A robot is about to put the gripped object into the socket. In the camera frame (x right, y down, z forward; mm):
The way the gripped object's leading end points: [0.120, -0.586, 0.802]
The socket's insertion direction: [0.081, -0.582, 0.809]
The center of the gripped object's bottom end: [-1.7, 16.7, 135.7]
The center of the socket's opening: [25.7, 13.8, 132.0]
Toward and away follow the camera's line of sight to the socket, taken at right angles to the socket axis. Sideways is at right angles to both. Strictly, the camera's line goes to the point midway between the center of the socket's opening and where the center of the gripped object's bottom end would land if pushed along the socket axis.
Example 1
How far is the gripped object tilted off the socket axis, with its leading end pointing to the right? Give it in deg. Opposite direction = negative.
+2

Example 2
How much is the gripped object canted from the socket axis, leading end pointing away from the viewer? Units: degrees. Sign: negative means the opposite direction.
0

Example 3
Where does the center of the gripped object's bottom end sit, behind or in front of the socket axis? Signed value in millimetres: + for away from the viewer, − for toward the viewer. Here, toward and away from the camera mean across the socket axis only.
+3.4

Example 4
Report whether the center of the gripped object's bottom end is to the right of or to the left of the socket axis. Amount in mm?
27.6 mm left
